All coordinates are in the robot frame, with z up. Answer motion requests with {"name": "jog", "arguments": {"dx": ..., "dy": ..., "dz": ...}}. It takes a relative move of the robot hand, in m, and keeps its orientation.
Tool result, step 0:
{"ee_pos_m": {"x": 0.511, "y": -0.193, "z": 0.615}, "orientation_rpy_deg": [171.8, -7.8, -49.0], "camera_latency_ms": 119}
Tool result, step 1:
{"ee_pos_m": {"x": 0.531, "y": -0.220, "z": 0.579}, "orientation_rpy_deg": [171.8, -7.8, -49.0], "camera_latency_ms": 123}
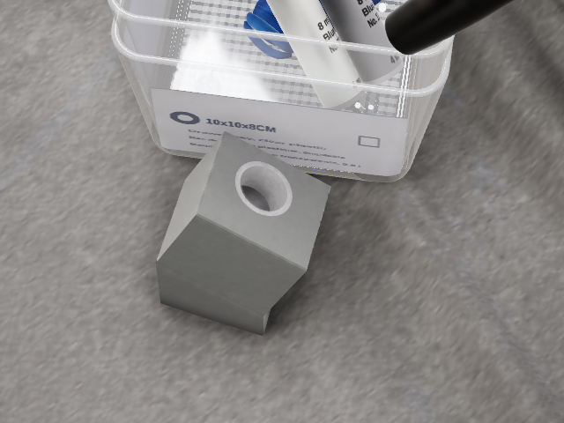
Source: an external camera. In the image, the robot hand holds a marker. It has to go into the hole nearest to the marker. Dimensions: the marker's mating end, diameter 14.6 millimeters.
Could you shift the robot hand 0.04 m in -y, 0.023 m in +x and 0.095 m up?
{"name": "jog", "arguments": {"dx": 0.023, "dy": -0.040, "dz": 0.095}}
